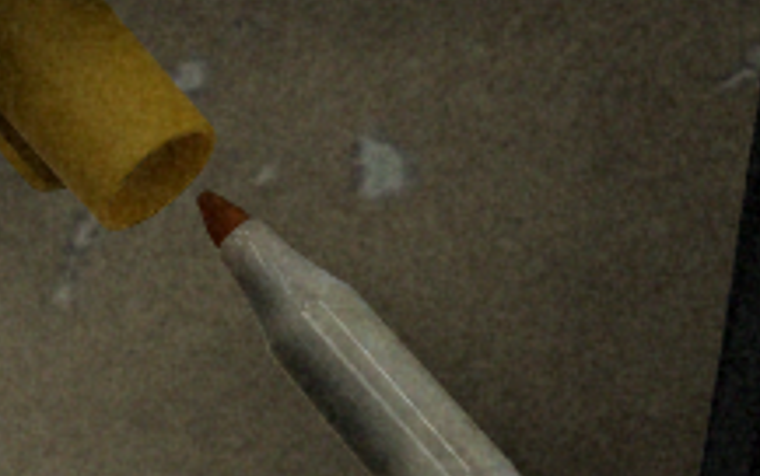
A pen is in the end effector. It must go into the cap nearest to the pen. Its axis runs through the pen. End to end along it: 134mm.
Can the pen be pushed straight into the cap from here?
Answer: Not yet. Shift the pen 0.0017 m to the left and 0.0062 m toward the viewer. Then push it straight in.
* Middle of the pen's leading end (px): [201, 194]
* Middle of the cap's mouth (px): [159, 179]
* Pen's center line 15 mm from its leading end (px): [326, 339]
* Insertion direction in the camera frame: [-0.62, -0.75, 0.21]
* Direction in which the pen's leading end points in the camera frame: [-0.62, -0.75, 0.22]
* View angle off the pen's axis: 69.9 deg
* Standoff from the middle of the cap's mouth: 0.0008 m
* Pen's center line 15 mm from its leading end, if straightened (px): [327, 339]
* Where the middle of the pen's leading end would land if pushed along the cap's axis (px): [195, 186]
